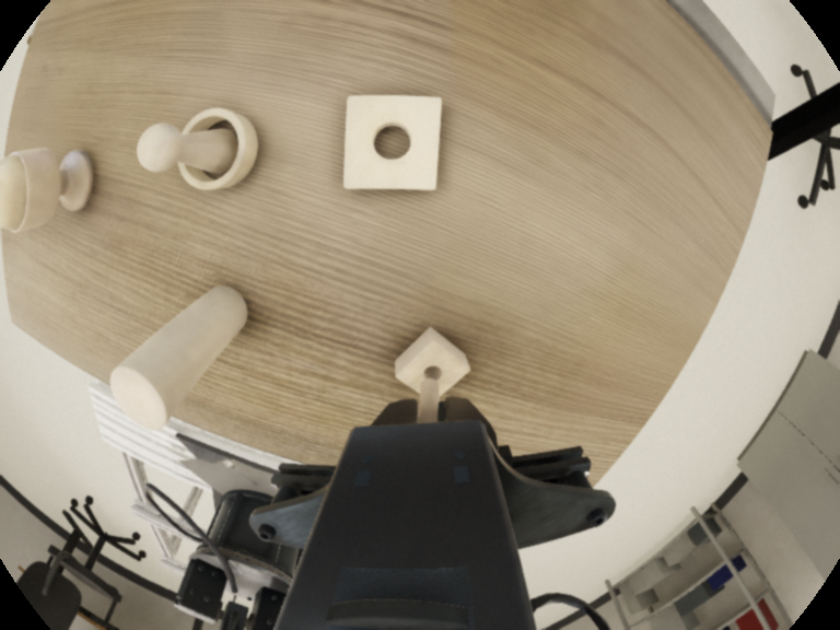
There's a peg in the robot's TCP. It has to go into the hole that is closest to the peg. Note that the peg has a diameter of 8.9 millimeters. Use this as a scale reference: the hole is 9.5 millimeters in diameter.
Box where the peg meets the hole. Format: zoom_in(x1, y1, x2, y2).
zoom_in(380, 320, 490, 430)
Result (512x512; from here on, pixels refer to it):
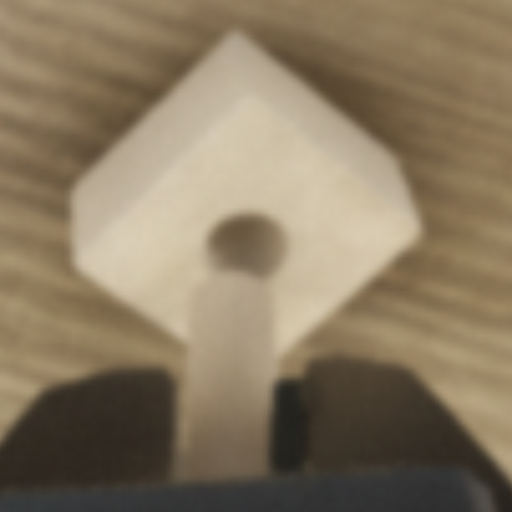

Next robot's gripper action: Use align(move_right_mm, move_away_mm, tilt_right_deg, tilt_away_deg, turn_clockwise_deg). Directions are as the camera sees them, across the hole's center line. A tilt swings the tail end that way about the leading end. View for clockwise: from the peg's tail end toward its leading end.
align(2.7, 7.1, 5, 1, 0)
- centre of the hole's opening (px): (246, 250)
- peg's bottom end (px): (231, 302)
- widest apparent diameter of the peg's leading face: 86 px
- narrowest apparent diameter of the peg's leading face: 70 px
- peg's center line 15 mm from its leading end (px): (232, 393)
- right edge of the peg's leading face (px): (273, 296)
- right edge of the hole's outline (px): (288, 242)
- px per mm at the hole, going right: 8.6
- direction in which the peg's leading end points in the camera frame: [0.01, -0.40, 0.92]
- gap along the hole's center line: 19.2 mm
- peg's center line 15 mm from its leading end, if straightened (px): (246, 392)
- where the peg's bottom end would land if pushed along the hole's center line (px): (214, 204)
